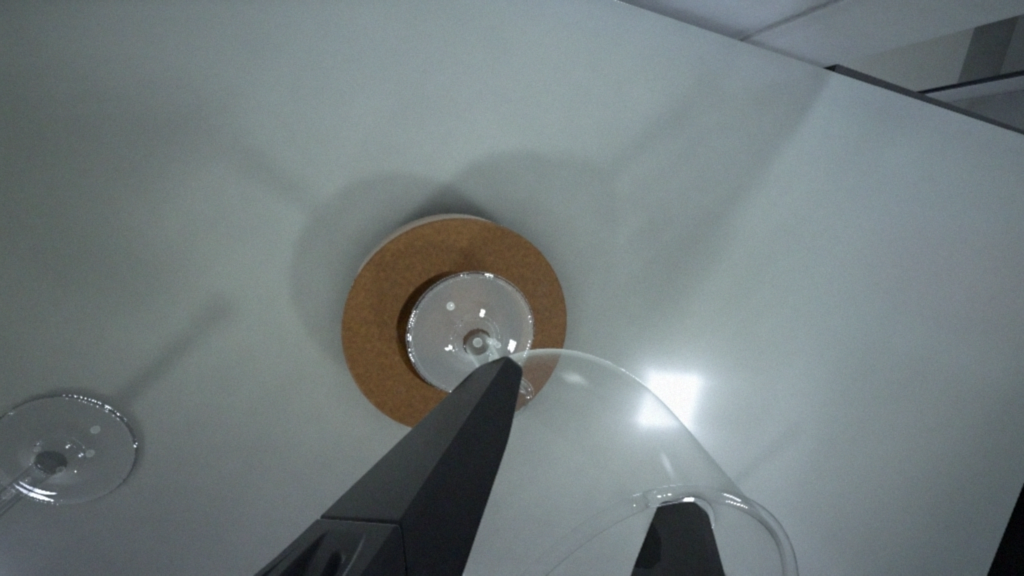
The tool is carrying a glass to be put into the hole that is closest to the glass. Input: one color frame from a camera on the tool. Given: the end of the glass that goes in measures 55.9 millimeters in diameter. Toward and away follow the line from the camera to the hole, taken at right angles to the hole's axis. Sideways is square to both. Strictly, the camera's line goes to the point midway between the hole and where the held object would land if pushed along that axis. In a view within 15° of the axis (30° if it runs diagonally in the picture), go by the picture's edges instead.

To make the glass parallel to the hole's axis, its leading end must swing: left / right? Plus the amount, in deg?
0.1° right
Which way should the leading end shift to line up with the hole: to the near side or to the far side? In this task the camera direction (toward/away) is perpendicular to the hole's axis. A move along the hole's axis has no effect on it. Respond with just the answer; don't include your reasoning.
far side
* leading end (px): (472, 333)
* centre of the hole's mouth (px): (461, 331)
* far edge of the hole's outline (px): (487, 383)
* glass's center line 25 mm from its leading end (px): (483, 354)
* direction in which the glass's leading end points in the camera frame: [-0.26, -0.22, 0.94]
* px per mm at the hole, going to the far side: 2.0
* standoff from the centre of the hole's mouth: 16 mm
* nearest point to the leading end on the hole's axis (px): (466, 343)
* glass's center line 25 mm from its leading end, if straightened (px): (483, 354)
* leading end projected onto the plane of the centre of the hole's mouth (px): (466, 322)
